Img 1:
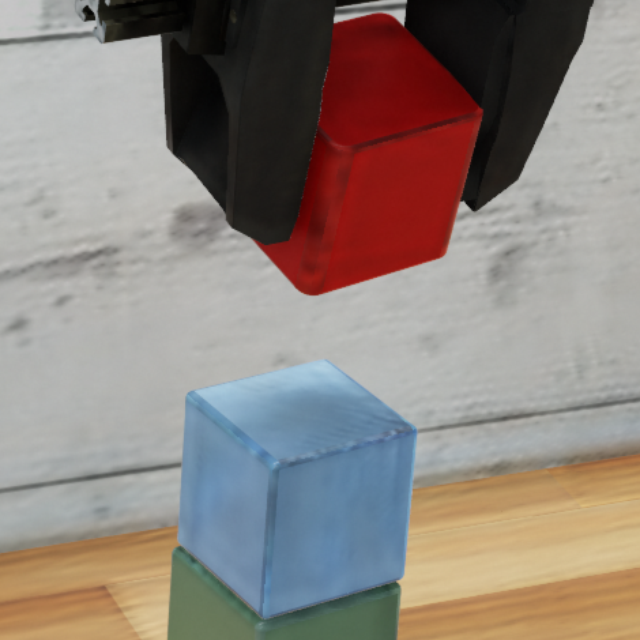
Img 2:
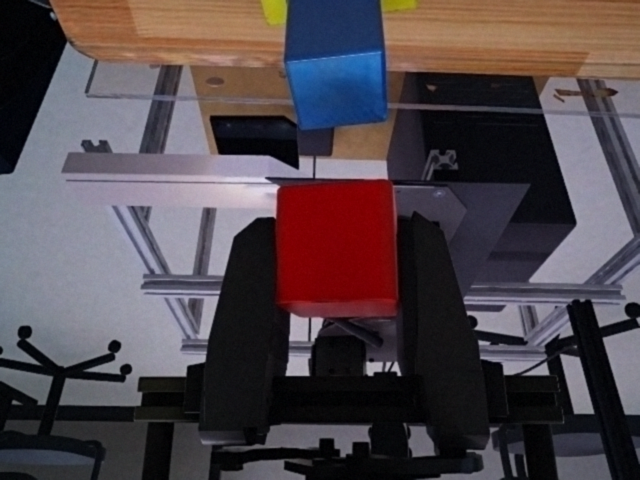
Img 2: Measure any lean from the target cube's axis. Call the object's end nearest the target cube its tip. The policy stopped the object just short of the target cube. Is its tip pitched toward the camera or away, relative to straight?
Its tip is pitched toward the camera.
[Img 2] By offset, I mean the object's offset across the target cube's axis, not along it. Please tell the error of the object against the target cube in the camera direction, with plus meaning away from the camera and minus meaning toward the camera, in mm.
+5 mm
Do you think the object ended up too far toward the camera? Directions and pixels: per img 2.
No
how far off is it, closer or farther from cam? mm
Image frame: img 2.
farther, 5 mm
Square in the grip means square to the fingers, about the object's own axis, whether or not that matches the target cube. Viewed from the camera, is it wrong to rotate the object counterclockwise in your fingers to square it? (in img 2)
Yes
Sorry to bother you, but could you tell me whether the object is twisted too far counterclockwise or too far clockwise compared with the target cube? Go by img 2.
Counterclockwise
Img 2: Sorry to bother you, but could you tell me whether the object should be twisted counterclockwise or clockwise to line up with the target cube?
Clockwise
